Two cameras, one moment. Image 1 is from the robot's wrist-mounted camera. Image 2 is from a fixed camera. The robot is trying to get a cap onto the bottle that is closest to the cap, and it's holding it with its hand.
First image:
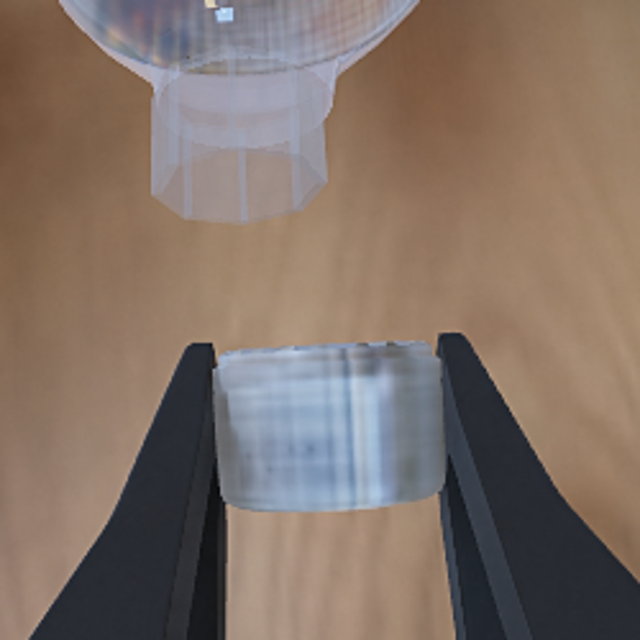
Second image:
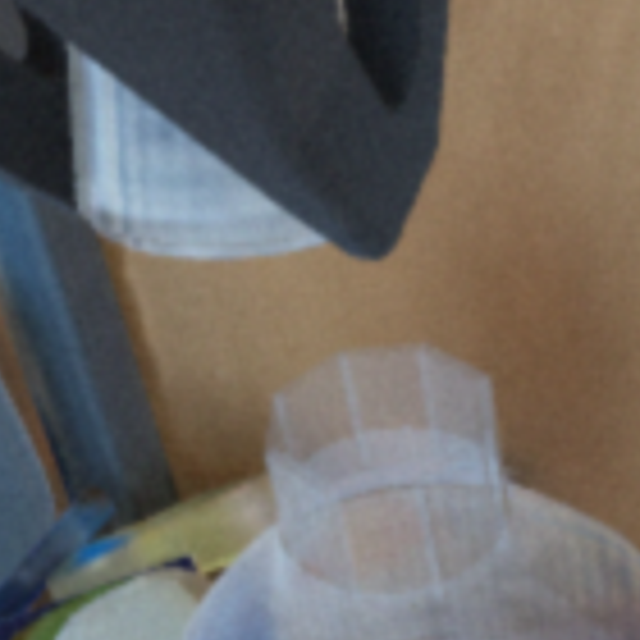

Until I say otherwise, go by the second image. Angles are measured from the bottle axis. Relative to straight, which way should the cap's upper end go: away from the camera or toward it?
Its upper end should go toward the camera.
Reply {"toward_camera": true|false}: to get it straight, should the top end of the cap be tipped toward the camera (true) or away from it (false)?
{"toward_camera": true}
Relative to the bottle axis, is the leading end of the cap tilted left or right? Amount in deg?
Left, 10°
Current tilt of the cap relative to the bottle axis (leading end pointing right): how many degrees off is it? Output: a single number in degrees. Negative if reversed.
-10
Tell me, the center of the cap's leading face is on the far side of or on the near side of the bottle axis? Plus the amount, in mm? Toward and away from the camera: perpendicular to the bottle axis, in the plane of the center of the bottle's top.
Far side, 4 mm
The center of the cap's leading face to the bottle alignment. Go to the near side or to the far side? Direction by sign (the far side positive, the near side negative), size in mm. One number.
-4
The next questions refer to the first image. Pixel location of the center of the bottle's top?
[238, 188]
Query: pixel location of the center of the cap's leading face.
[325, 346]
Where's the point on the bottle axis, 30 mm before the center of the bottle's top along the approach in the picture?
[248, 401]
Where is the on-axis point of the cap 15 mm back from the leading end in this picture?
[331, 465]
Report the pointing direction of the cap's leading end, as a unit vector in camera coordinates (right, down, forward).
[-0.05, -1.00, 0.00]
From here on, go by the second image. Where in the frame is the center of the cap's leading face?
[232, 215]
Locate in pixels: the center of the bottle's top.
[378, 414]
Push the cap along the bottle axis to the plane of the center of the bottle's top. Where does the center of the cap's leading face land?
[280, 408]
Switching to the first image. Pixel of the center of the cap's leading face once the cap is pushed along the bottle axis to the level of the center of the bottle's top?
[313, 177]
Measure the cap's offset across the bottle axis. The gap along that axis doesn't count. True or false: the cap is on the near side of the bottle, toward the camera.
True
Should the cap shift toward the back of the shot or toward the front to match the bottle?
Toward the back
